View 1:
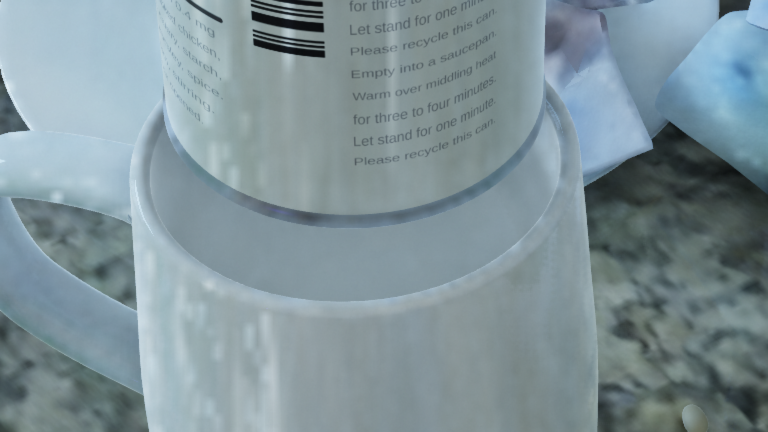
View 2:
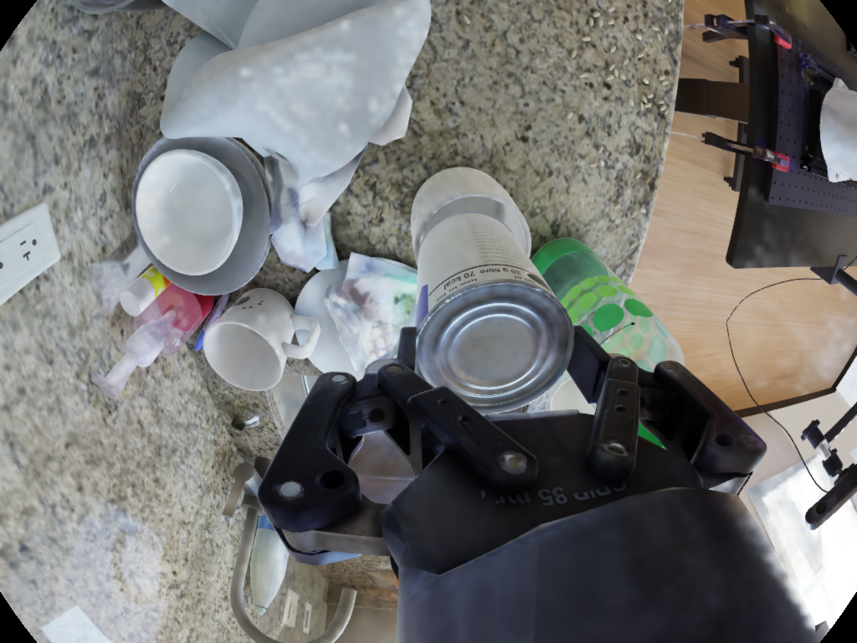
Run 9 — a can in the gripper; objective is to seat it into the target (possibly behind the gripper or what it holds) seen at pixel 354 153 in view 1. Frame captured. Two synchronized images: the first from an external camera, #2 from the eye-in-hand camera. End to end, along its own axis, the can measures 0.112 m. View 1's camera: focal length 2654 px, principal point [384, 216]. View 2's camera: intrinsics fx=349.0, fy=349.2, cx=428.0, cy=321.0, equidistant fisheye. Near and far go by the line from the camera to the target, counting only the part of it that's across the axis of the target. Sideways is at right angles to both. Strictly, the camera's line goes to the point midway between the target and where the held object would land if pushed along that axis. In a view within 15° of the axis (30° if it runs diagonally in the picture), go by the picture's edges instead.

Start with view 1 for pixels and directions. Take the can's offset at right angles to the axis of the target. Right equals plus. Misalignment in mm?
0.9 mm
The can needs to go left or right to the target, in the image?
Left
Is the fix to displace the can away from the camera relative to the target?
No
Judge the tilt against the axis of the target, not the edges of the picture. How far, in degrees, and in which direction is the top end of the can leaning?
2° to the right
